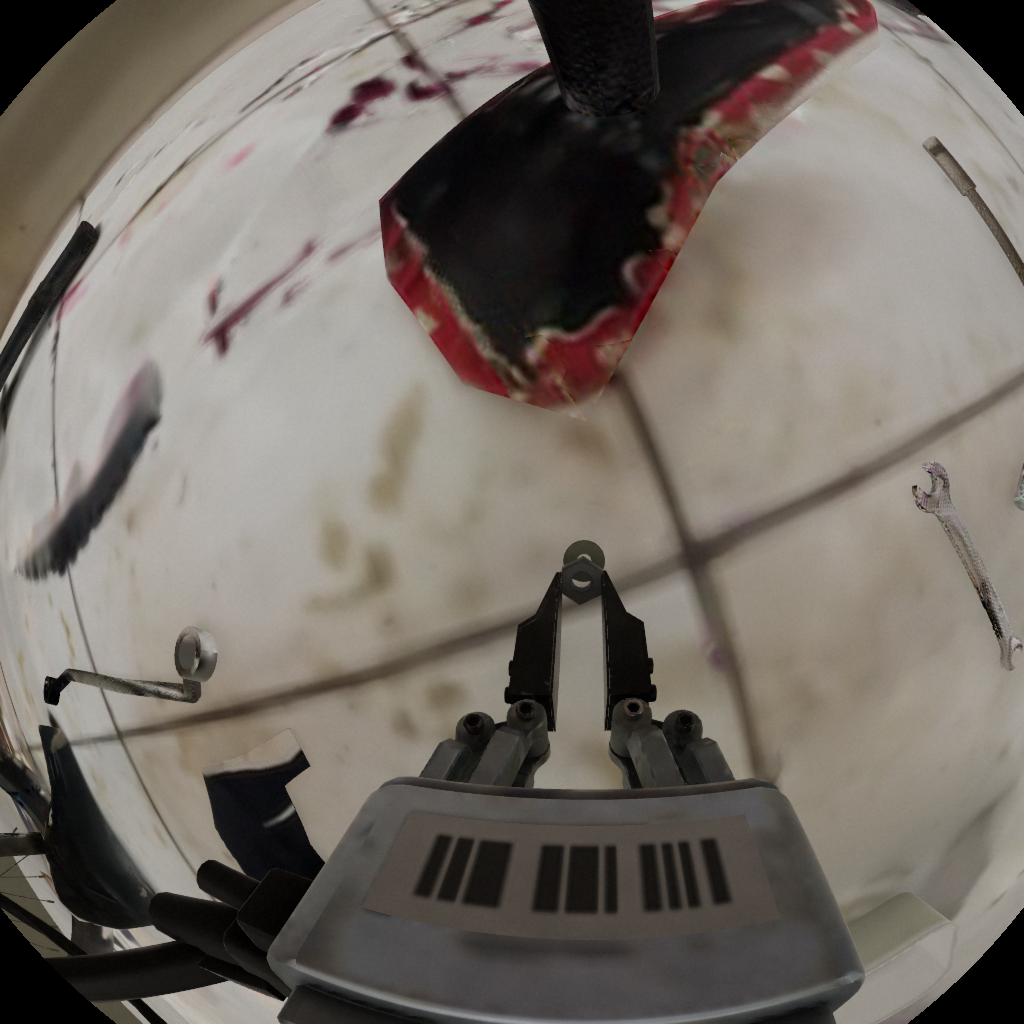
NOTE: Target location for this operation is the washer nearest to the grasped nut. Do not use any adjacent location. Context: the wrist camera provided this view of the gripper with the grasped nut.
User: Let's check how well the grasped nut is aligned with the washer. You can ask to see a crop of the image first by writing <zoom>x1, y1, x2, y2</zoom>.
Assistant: <zoom>510, 500, 650, 640</zoom>
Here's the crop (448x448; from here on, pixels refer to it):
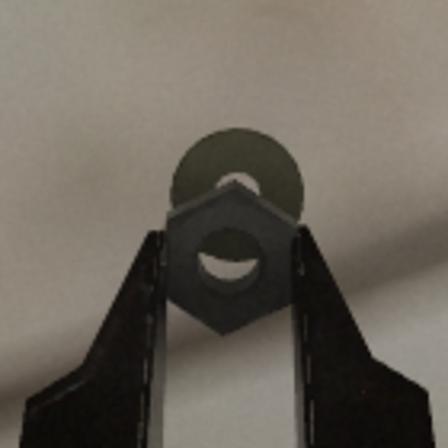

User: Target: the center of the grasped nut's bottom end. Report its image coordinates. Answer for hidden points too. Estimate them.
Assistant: (229, 250)

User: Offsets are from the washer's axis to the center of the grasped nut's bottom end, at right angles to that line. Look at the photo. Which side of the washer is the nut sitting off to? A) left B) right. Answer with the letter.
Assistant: A

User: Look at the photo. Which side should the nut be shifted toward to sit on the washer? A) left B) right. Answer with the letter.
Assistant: B

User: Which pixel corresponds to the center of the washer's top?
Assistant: (237, 195)

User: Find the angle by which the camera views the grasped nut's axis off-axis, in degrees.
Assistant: 12°

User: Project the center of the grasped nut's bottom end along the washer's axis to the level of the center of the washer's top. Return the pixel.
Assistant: (229, 248)

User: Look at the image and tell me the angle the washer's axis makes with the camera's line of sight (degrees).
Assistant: 6°

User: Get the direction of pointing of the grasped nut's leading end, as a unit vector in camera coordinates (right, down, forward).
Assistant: [0.16, -0.06, 0.99]

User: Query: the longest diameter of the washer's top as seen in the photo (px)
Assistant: 135 px

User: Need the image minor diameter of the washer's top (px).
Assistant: 132 px

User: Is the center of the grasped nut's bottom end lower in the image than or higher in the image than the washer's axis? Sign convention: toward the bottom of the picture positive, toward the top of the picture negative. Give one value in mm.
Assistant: 6.3

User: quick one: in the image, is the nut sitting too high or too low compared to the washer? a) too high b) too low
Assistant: b

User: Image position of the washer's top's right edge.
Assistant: (304, 196)

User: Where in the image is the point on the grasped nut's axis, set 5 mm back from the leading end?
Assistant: (228, 258)

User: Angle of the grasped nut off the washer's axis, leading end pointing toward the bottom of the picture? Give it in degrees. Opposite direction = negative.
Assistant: -4

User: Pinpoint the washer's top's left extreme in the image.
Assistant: (169, 195)
